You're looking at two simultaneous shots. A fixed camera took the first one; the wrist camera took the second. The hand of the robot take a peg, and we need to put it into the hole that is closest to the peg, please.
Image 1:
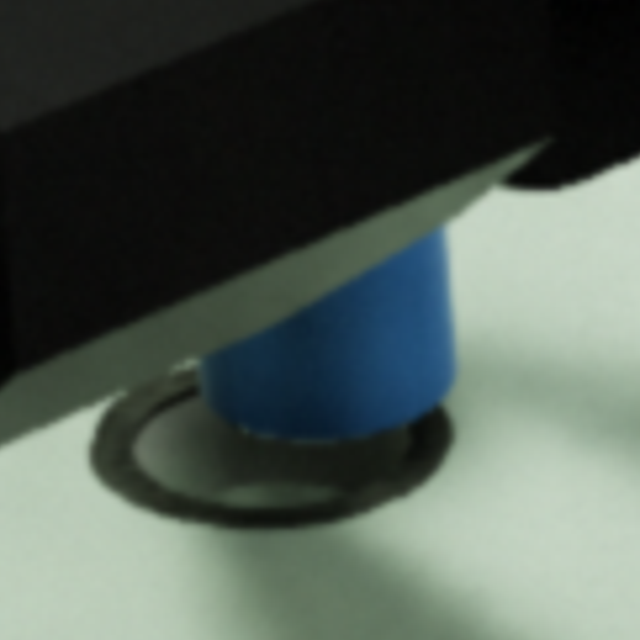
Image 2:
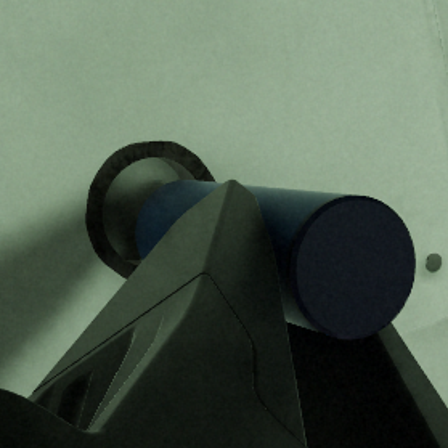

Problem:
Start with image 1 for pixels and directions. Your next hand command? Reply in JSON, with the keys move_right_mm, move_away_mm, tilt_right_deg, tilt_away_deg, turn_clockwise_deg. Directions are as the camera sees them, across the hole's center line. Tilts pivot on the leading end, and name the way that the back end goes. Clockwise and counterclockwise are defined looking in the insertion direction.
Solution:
{"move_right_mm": -3.7, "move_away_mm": -3.0, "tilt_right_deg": 3, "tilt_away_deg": -1, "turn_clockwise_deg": 0}
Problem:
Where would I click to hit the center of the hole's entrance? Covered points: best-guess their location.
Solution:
[271, 439]
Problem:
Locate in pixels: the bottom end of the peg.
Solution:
[329, 384]
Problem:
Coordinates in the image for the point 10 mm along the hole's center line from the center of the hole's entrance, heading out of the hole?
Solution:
[266, 296]
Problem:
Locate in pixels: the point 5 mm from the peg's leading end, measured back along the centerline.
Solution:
[323, 312]
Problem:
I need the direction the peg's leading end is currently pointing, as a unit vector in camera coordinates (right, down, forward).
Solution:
[0.06, 0.86, 0.50]
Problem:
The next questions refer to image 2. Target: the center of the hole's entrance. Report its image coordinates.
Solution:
[155, 212]
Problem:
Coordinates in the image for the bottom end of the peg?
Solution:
[183, 231]
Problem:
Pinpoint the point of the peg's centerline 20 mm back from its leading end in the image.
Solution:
[240, 243]
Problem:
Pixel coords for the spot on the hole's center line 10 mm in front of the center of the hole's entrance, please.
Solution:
[179, 220]
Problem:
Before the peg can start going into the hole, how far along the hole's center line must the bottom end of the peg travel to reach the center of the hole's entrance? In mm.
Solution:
2.1 mm
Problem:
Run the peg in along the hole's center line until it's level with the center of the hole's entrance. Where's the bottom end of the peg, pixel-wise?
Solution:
[178, 229]
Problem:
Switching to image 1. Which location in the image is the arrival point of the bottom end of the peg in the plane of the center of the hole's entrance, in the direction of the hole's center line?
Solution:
[330, 413]
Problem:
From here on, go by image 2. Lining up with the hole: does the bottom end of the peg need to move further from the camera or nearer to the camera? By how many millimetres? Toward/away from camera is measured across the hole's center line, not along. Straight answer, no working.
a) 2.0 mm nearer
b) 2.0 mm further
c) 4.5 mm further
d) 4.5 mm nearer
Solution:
d
